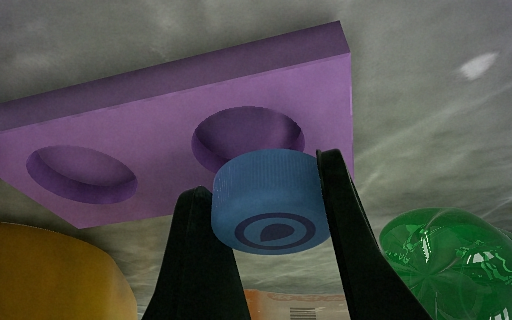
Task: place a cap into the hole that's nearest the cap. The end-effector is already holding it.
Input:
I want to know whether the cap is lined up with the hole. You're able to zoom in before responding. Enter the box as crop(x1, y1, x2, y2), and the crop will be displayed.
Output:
crop(60, 0, 350, 290)
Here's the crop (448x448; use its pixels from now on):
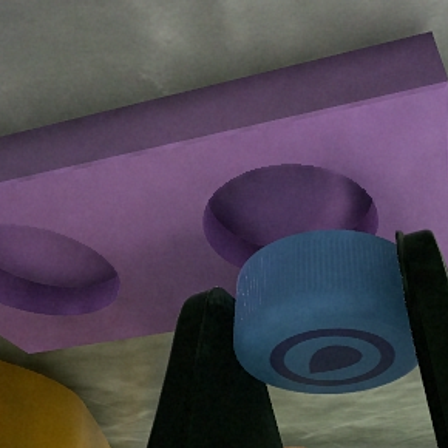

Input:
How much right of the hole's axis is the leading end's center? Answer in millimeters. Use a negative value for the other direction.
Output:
7
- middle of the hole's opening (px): (291, 229)
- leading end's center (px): (328, 289)
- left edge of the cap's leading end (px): (237, 291)
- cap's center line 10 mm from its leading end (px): (331, 338)
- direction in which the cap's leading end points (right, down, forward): [-0.01, -0.78, 0.63]
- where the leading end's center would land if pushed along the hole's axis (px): (324, 226)
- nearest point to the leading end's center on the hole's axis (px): (291, 291)
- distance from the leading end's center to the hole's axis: 7 mm
